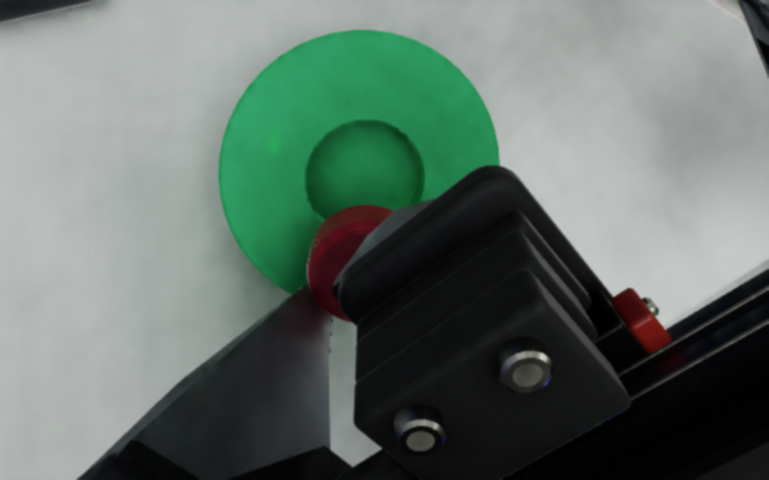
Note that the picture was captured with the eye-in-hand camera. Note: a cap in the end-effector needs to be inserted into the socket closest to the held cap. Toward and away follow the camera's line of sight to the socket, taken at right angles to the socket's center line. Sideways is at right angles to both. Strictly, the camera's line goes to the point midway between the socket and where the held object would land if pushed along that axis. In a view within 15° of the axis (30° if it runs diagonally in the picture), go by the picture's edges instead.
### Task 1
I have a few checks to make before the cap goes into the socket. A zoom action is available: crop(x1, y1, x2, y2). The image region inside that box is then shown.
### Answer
crop(160, 20, 590, 450)
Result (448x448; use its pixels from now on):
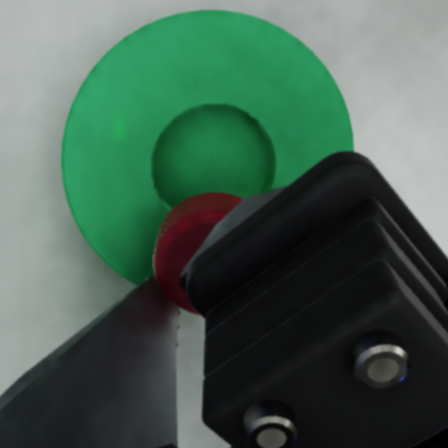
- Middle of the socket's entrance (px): x=214, y=167
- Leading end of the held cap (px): x=215, y=246
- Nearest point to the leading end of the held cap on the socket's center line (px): x=219, y=173
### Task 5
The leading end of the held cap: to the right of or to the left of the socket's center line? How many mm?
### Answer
Left, 10 mm
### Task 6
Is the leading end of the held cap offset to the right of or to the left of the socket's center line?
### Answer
Left
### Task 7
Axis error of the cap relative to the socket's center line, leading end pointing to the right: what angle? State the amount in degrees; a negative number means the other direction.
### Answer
+14
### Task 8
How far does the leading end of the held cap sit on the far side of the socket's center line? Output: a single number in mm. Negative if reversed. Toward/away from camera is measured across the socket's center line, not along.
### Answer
+17
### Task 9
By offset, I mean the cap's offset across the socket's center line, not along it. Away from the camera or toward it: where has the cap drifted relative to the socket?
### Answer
Away from it
